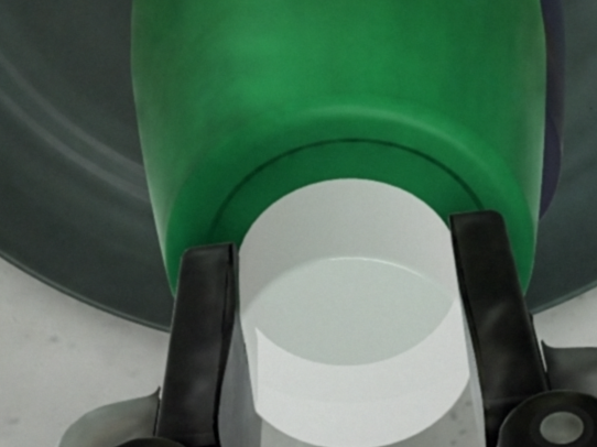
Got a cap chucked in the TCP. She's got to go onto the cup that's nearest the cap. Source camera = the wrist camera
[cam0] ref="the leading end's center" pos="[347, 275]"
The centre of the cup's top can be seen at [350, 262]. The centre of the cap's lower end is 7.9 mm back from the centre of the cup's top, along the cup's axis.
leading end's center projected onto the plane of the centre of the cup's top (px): [346, 242]
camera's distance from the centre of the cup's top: 18.6 cm

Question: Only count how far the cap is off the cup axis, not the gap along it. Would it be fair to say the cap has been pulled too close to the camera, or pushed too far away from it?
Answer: pulled

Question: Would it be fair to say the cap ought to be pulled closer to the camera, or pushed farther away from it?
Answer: pushed
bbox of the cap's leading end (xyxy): [236, 179, 460, 365]

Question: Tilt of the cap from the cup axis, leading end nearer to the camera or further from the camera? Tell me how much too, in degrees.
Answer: further, 1°
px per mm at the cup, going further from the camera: 6.0
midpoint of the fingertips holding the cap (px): [348, 285]
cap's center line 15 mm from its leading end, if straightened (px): [352, 346]
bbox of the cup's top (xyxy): [164, 97, 536, 407]
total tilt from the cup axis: 1°
